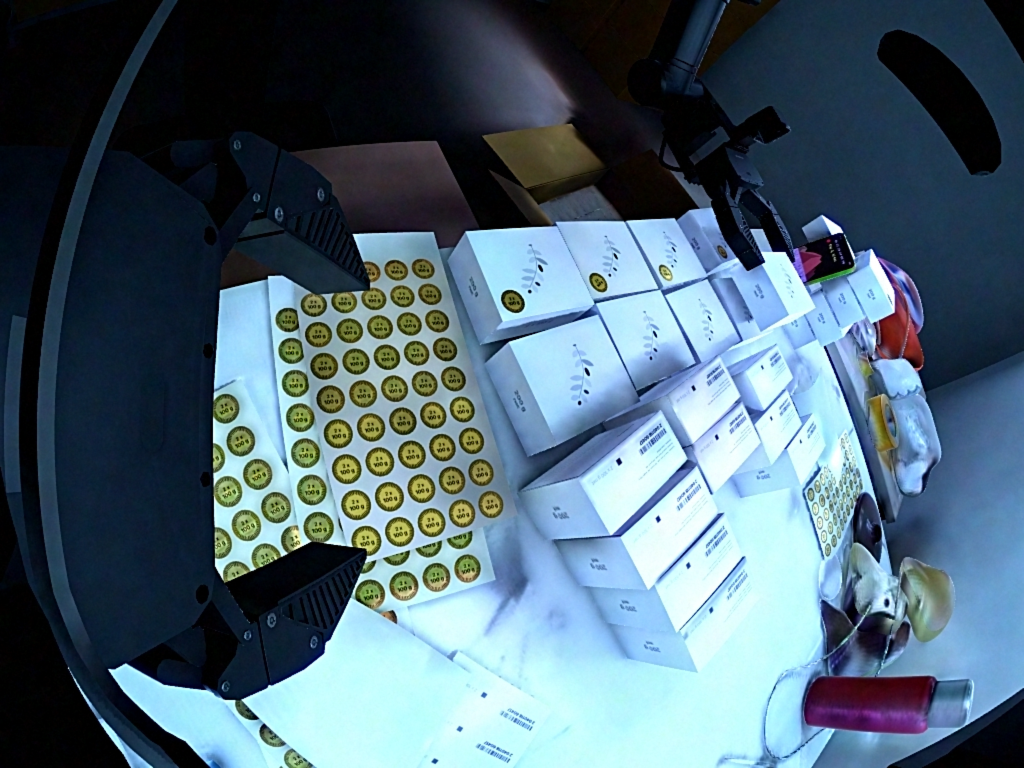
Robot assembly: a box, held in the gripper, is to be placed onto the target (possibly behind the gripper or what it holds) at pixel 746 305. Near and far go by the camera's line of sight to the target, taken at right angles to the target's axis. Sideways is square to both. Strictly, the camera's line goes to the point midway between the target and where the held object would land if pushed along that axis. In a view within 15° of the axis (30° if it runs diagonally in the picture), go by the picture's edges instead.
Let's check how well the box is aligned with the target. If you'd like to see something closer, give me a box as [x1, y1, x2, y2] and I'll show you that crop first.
[690, 260, 820, 390]
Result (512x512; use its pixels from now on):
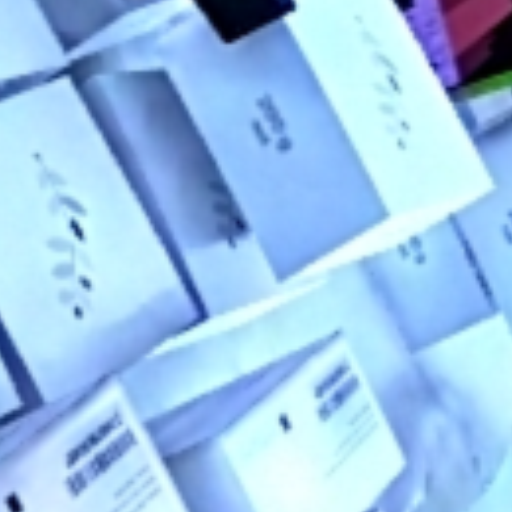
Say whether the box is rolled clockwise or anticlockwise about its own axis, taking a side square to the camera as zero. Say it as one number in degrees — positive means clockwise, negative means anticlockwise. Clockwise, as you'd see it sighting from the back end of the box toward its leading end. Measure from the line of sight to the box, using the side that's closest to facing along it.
9
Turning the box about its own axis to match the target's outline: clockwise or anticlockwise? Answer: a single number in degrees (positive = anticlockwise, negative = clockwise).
0
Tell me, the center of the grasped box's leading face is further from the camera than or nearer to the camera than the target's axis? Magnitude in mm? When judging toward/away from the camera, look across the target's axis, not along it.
Can't tell exactly from this view: somewhere between 6.0 mm further and 19.0 mm further. A closer look or another angle would help.
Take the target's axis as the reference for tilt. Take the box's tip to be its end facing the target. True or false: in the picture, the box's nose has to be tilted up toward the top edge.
True
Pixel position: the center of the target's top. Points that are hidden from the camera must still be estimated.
[222, 180]
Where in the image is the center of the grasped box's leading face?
[281, 149]
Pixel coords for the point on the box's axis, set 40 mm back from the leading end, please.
[369, 92]
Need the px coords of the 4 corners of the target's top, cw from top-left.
[95, 73], [230, 61], [333, 279], [210, 320]
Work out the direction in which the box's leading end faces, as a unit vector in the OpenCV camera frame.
[-0.42, 0.36, 0.83]
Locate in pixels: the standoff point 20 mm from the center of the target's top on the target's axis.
[267, 155]
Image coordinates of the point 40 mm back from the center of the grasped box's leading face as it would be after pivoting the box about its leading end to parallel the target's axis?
[373, 97]
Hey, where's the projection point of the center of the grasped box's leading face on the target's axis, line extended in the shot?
[273, 152]
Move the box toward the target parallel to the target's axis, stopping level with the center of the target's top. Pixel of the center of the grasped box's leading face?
[231, 177]
